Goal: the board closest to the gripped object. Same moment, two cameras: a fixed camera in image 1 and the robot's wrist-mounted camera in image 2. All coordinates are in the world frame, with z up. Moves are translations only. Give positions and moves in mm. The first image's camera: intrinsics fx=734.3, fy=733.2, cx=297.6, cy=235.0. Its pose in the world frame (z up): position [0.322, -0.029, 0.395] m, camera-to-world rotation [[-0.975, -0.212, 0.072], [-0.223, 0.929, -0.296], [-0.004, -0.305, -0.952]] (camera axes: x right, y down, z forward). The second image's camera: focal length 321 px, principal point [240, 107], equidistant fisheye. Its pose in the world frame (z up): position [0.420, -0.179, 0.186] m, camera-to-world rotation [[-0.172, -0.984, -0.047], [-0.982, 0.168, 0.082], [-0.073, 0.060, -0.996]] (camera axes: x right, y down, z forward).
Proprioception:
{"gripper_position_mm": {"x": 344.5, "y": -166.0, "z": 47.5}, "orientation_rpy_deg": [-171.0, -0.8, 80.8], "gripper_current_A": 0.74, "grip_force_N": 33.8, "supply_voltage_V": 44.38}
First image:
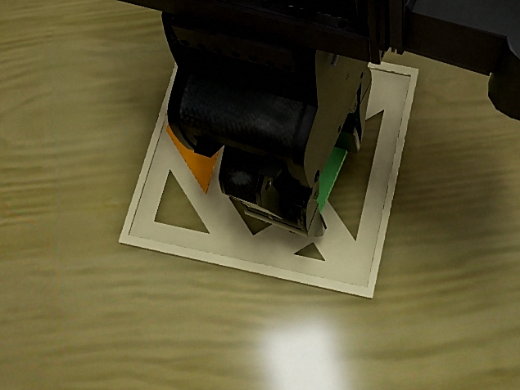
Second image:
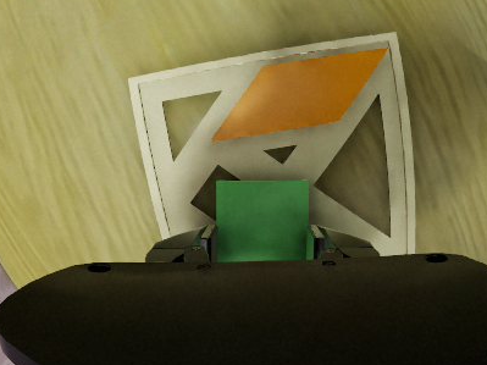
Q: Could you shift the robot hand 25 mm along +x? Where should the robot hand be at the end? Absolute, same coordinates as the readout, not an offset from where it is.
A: {"x": 369.5, "y": -166.0, "z": 47.5}

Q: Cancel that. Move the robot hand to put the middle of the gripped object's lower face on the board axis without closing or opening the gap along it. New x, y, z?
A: {"x": 358.1, "y": -179.0, "z": 47.5}
